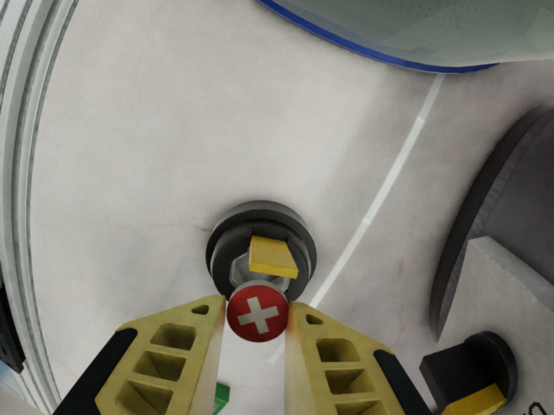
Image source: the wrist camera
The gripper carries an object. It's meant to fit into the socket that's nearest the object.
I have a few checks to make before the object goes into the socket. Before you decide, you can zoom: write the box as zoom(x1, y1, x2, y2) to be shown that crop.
zoom(180, 240, 330, 390)
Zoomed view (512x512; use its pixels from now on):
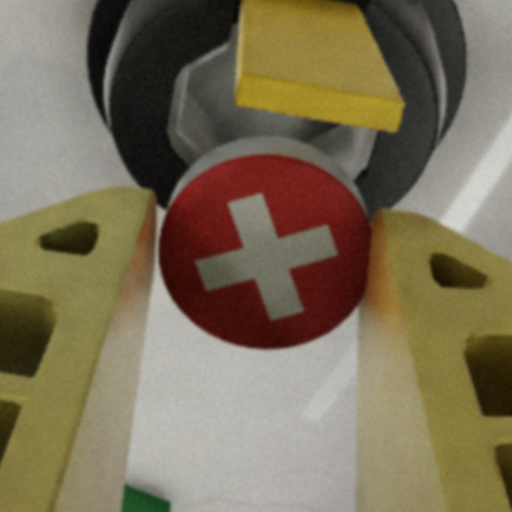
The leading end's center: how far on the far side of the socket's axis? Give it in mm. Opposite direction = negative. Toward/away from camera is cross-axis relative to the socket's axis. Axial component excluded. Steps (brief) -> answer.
Leading end at (266, 230), socket at (271, 138)
Gap along the axis ≈ 17.7 mm
Pushed straight in, it lands at (271, 138)
Its miss has a component of 0.2 px nearer to the camera
Scale that way ≈ 6.43 px/mm
Offset = 0.2 / 6.43 = 0.0 mm
Final answer: 0.0
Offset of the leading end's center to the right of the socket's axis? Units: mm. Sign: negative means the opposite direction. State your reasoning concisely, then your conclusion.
Leading end at (266, 230), socket at (271, 138)
Gap along the axis ≈ 17.7 mm
Pushed straight in, it lands at (271, 138)
Its miss has a component of 0.1 px to the left
Scale that way ≈ 8.02 px/mm
Offset = 0.1 / 8.02 = 0.0 mm
Final answer: 0.0
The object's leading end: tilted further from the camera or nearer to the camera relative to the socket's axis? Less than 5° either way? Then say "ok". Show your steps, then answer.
Leading end at (266, 230)
10 mm back along its center line: (266, 266)
If it were straight, that would be at (264, 293)
The difference has a component of 23.4 px nearer to the camera
At about 6.97 px/mm, that's 23.4 / 6.97 = 3.4 mm
Its tail end leans asin(3.4 / 10) = 20° that way, so its leading end points further from the camera
Final answer: Further
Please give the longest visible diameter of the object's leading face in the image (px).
201 px
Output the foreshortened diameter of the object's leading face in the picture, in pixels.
182 px
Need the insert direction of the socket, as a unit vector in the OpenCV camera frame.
[-0.03, -0.34, 0.94]
